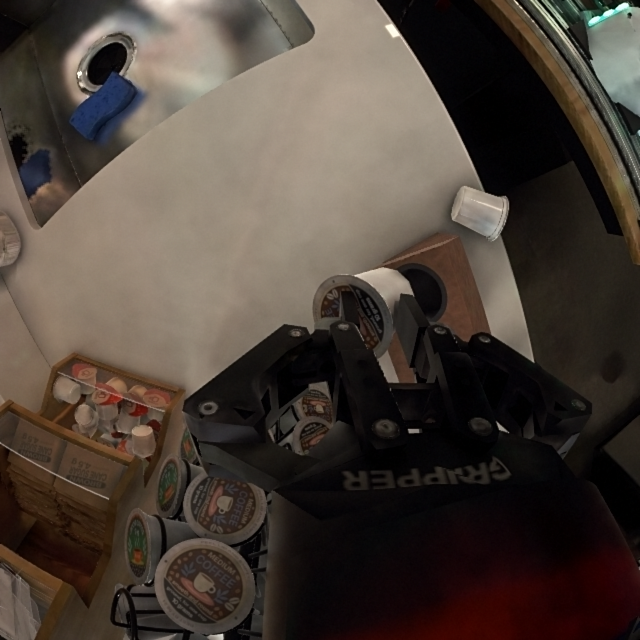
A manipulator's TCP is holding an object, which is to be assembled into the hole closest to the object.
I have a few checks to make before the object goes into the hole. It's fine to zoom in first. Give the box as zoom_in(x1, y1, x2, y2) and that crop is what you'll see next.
zoom_in(320, 180, 490, 350)
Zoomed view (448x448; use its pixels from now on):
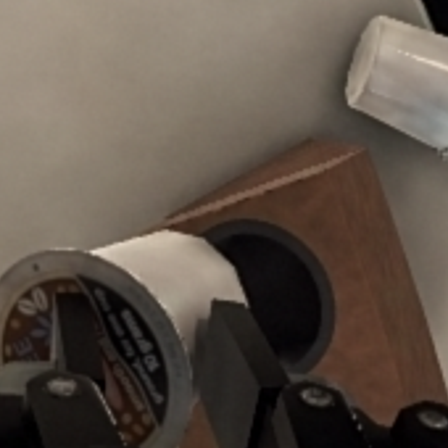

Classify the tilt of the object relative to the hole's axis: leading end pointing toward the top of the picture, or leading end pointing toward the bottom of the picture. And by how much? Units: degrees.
1° up

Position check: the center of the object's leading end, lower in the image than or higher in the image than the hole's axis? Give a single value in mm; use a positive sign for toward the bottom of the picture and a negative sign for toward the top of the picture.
-19.8

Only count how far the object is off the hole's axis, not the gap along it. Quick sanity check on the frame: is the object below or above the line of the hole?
Above

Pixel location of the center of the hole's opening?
(252, 305)

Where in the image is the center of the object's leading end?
(178, 304)

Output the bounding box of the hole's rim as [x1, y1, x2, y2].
[186, 233, 321, 374]

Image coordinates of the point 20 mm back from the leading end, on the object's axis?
(139, 330)

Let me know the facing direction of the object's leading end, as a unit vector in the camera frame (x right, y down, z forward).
[0.60, -0.35, 0.72]

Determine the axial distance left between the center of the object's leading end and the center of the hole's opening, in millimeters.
61.8

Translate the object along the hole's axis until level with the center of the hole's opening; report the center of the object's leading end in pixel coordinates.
(266, 245)

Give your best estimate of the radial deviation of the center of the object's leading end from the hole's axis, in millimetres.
20.0
